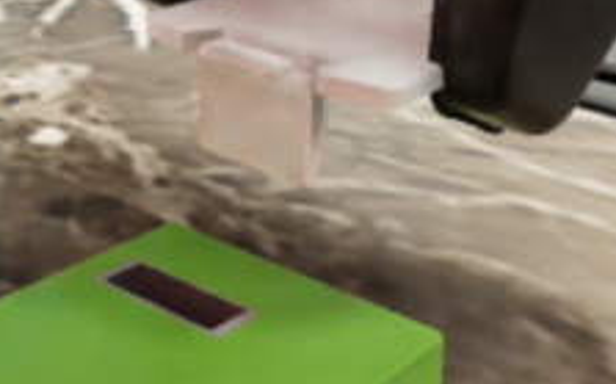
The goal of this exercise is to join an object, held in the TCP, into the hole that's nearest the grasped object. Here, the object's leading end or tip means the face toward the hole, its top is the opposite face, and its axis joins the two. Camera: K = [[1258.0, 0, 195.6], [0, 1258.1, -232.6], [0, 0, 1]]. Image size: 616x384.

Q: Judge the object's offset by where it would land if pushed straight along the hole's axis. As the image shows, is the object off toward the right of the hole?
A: Yes
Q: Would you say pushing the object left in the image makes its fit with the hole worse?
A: No
